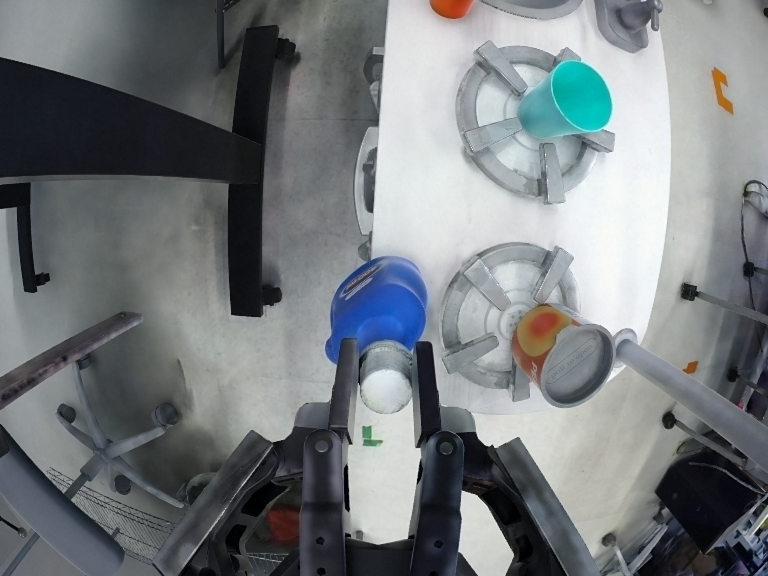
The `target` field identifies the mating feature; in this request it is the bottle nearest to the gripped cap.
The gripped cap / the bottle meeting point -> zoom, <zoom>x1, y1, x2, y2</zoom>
<zoom>320, 310, 430, 420</zoom>
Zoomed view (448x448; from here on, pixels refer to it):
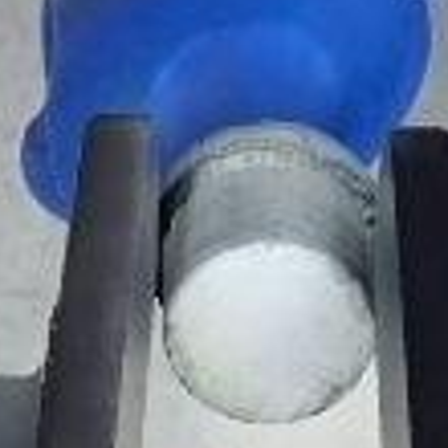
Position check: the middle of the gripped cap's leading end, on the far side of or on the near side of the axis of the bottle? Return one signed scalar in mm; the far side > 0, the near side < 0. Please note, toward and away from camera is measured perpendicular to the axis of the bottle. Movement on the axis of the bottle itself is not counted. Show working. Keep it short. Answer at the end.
Leading end at x=267, y=229, bottle at x=222, y=155
Gap along the axis ≈ 20.5 mm
Pushed straight on, it lands at x=263, y=151
Its miss has a component of 3.5 px to the near side
Scale that way ≈ 7.46 px/mm
Offset = 3.5 / 7.46 = 0.5 mm
=> -0.5
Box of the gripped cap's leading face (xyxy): [149, 119, 385, 332]
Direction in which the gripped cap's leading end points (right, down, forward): [0.00, -0.18, 0.98]
